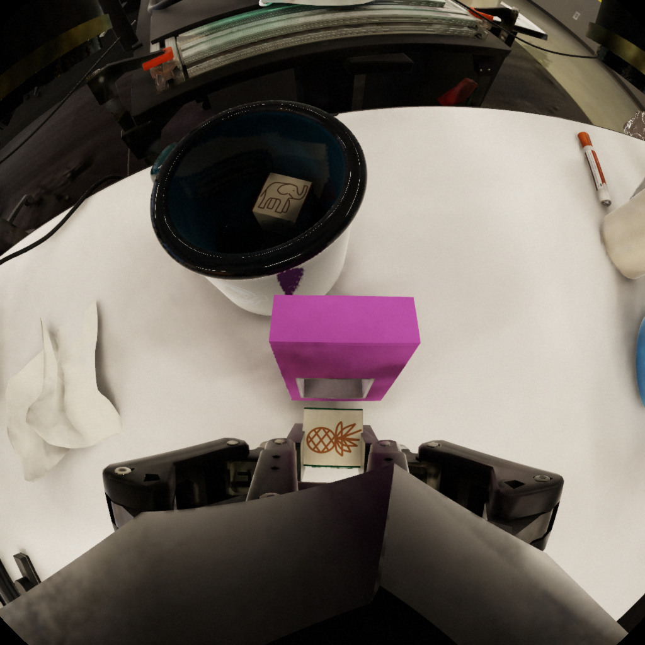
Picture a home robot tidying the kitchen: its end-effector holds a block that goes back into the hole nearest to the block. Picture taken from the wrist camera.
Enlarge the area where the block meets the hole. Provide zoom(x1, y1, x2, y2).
zoom(260, 360, 390, 490)
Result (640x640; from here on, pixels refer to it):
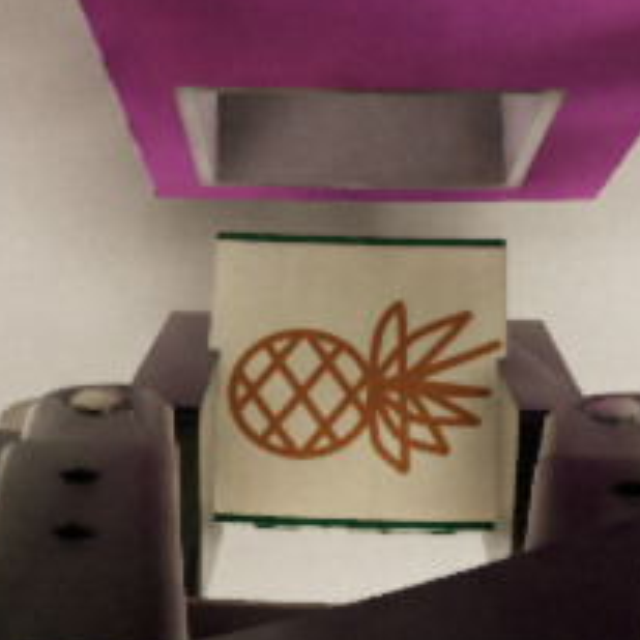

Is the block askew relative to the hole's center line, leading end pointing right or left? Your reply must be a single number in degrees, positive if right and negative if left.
2

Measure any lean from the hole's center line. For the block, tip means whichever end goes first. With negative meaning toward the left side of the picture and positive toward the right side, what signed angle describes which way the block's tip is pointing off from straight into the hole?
+2°

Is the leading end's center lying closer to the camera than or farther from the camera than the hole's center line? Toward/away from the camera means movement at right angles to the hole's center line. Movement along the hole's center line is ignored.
farther

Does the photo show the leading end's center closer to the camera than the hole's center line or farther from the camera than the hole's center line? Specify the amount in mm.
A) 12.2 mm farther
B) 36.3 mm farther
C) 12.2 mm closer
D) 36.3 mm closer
A

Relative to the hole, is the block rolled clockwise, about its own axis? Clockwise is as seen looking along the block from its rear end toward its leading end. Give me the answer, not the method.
no

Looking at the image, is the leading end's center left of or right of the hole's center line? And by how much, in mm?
0.2 mm left

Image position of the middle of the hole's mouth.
(364, 144)

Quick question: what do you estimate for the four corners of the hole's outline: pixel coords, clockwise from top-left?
(191, 91), (548, 94), (505, 184), (213, 182)

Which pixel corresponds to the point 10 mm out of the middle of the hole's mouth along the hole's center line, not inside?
(364, 237)

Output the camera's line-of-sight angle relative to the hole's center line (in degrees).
74

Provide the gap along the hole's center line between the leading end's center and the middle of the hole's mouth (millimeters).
10.4

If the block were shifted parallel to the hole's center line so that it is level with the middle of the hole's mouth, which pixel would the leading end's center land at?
(363, 174)

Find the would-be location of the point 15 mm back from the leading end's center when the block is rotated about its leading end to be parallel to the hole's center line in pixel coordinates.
(361, 398)
